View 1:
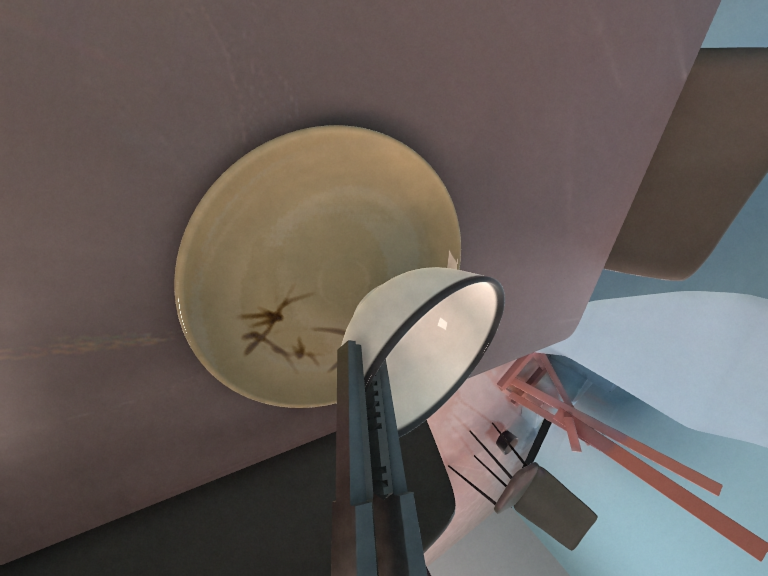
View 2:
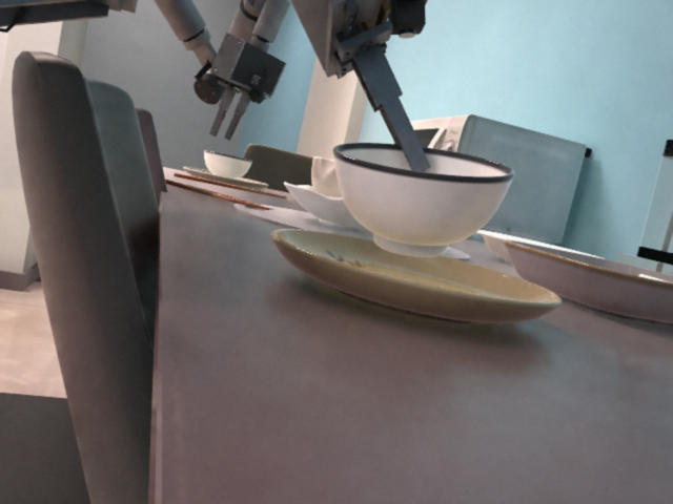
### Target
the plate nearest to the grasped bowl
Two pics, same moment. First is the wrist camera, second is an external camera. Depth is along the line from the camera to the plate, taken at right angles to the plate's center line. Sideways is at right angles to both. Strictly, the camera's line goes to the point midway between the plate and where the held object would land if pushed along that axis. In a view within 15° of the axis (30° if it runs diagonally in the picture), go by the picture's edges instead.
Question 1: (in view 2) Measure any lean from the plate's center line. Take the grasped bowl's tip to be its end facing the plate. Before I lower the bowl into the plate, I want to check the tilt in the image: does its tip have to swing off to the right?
No
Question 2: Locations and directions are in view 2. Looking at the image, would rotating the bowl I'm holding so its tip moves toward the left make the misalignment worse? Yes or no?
No
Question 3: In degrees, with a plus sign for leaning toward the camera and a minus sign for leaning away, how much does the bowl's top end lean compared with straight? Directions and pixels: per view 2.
+11°
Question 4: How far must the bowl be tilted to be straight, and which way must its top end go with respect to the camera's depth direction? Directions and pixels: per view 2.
11 degrees, top end away from the camera
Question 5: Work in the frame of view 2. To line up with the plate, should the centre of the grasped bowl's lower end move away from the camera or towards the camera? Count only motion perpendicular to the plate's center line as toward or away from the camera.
away
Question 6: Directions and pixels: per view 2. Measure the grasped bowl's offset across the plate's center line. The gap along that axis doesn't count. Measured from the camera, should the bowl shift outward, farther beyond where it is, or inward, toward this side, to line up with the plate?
Outward
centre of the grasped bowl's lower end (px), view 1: (380, 311)
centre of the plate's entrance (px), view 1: (356, 292)
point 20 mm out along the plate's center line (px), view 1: (369, 304)
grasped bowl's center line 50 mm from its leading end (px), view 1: (429, 357)
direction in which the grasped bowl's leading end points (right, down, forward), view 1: [-0.60, -0.48, 0.64]
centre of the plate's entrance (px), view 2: (413, 261)
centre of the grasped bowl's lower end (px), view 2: (409, 246)
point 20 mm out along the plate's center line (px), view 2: (420, 233)
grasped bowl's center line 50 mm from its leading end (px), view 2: (420, 172)
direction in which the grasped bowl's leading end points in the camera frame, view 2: [-0.11, 0.95, 0.30]
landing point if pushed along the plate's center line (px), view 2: (405, 262)
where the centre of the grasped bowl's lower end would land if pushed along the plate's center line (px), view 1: (372, 304)
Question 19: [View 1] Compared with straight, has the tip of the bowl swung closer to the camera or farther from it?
closer
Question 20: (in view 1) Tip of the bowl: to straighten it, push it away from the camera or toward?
Away
